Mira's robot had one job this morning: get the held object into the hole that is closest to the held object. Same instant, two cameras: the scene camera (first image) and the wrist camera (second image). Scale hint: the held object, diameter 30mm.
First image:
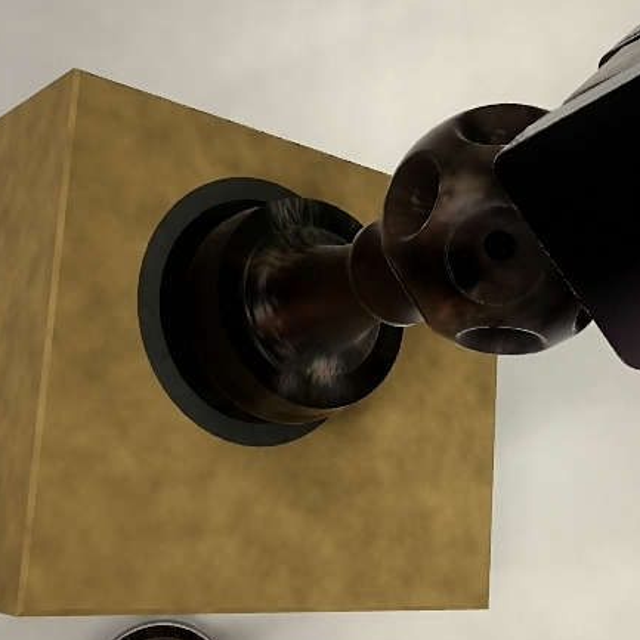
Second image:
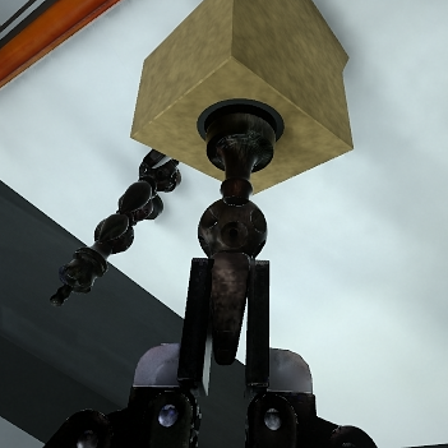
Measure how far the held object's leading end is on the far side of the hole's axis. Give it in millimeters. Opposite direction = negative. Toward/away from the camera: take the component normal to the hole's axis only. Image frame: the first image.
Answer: 0.8
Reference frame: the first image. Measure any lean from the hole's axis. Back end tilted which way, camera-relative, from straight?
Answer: Toward the camera.
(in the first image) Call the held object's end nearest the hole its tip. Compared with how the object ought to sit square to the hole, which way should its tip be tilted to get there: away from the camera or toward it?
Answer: Toward it
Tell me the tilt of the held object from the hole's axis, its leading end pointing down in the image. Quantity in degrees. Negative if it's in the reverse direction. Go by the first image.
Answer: 7
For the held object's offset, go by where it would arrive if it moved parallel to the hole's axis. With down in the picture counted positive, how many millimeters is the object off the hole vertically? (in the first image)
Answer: 1.3 mm
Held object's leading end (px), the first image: (282, 316)
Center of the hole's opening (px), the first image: (260, 311)
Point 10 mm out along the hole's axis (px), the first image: (303, 302)
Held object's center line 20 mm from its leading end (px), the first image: (362, 281)
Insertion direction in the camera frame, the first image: [-0.66, 0.09, 0.75]
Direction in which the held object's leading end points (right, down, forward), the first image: [-0.57, 0.19, 0.80]
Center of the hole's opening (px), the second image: (240, 128)
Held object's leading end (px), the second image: (240, 137)
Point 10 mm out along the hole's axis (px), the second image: (240, 147)
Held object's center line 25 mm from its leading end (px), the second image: (238, 183)
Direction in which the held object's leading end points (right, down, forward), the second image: [0.03, -0.80, 0.59]
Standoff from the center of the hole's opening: 3.8 mm
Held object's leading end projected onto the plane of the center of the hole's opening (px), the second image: (240, 130)
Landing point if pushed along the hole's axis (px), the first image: (266, 319)
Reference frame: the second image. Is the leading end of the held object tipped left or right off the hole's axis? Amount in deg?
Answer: 1° right
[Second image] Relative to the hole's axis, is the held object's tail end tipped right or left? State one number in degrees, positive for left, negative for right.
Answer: 1
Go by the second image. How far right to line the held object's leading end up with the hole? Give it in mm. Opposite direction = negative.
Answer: -0.1
